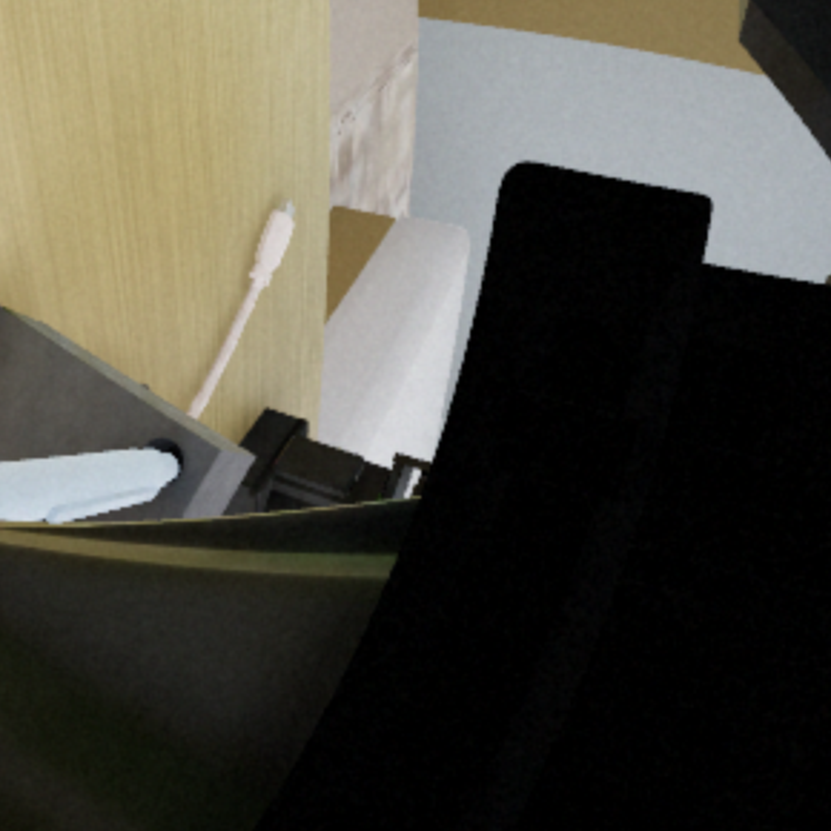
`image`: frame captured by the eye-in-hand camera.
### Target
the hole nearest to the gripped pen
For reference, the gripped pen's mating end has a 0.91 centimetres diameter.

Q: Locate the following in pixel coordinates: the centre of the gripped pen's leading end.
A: [165, 467]
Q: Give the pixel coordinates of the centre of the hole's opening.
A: [160, 462]
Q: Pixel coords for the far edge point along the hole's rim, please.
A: [138, 459]
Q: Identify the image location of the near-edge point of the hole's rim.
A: [183, 464]
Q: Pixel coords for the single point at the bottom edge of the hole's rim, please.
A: [157, 486]
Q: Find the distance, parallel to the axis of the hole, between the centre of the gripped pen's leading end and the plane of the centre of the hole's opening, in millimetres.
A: 2 mm
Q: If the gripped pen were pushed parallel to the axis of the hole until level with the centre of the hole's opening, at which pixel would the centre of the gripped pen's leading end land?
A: [168, 467]
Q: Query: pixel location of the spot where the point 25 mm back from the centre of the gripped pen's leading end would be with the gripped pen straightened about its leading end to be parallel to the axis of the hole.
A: [110, 460]
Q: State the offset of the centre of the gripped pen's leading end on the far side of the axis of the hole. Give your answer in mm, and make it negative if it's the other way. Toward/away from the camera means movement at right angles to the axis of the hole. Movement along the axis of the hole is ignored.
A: -2
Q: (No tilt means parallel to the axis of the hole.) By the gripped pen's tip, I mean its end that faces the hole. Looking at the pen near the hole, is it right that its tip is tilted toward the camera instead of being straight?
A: No
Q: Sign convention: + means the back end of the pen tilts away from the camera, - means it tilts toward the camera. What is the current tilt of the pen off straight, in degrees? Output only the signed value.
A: -2
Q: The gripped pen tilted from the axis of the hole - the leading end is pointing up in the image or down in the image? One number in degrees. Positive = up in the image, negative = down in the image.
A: +7
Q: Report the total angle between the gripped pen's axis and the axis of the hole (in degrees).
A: 7
